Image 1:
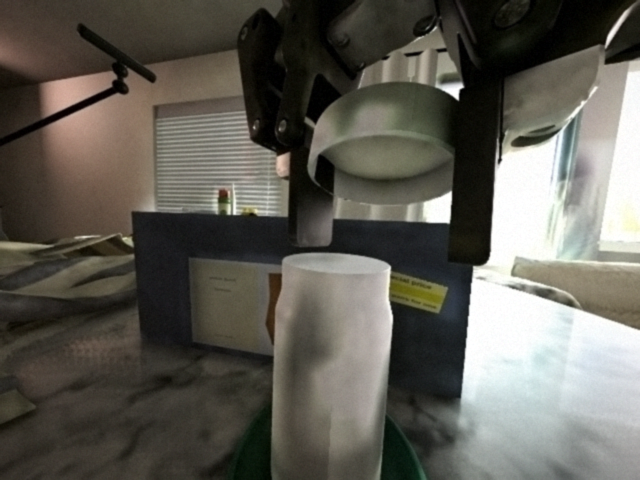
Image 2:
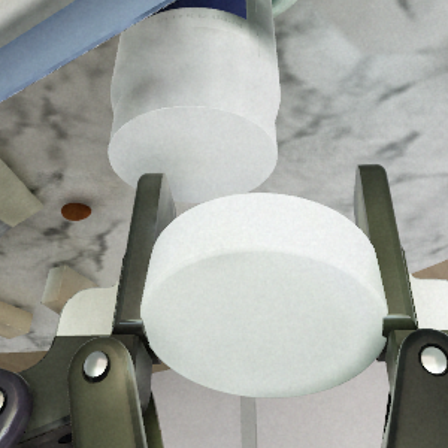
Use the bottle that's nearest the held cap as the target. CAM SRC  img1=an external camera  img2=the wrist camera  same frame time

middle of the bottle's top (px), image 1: (335, 260)
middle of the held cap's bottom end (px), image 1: (377, 181)
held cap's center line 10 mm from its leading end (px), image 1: (381, 154)
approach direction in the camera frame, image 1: [-0.05, 1.00, 0.08]
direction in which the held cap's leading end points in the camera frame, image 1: [-0.17, 0.98, -0.13]
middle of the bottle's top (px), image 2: (193, 159)
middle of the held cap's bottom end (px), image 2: (263, 274)
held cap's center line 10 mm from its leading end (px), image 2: (263, 317)
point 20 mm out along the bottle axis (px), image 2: (190, 232)
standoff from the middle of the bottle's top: 30.5 mm
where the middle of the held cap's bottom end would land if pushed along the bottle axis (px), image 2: (257, 157)
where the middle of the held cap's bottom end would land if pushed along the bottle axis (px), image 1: (371, 267)
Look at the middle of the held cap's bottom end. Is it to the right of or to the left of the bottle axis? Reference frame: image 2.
right
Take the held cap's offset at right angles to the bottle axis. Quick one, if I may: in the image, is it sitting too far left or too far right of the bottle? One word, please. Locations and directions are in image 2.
right
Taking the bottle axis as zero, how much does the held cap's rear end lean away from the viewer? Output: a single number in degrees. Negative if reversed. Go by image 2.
-14
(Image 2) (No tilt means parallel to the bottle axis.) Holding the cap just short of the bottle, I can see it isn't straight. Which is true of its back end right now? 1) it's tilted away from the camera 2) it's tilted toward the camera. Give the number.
2
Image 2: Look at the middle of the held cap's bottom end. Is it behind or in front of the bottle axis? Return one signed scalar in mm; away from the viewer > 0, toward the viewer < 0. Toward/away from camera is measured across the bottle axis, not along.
-0.9
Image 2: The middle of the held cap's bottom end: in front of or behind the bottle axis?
in front
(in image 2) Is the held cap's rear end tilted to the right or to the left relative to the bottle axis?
left
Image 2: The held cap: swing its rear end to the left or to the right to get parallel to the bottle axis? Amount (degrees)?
4° right
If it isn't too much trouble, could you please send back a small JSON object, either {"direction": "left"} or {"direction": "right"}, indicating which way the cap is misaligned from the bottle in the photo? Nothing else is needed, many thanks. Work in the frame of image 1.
{"direction": "right"}
